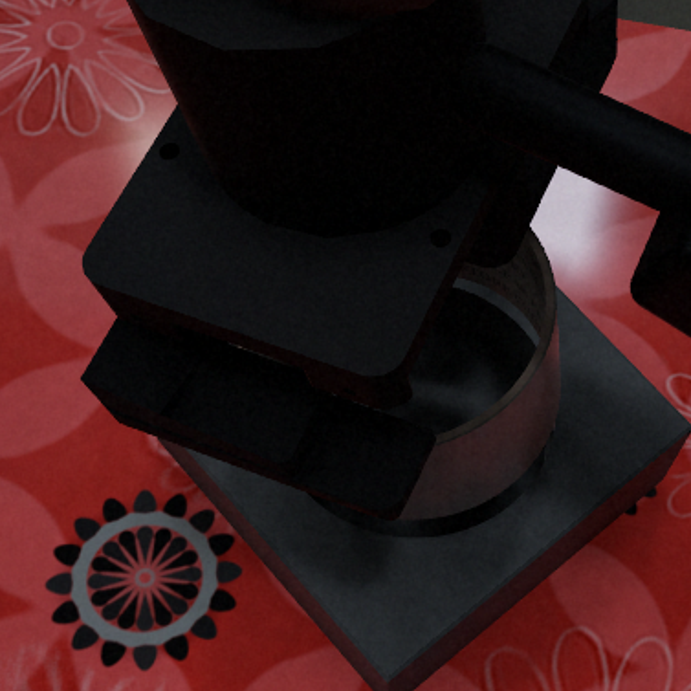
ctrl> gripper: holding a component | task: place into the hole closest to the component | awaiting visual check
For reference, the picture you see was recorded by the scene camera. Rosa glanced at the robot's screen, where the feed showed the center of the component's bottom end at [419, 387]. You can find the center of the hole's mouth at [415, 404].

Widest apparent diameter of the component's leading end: 283 px
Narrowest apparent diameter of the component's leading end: 250 px
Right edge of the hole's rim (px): [555, 408]
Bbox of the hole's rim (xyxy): [271, 281, 555, 537]
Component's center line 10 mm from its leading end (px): [414, 371]
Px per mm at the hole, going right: 3.4
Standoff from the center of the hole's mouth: 8.8 mm
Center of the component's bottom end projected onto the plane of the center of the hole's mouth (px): [419, 400]

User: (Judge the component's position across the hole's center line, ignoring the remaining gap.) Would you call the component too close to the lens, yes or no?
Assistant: No

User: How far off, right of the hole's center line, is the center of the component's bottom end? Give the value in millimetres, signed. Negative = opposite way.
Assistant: 1.0

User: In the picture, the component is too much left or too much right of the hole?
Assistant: Too much right

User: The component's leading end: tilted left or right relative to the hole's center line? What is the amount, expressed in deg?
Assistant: Right, 9 deg
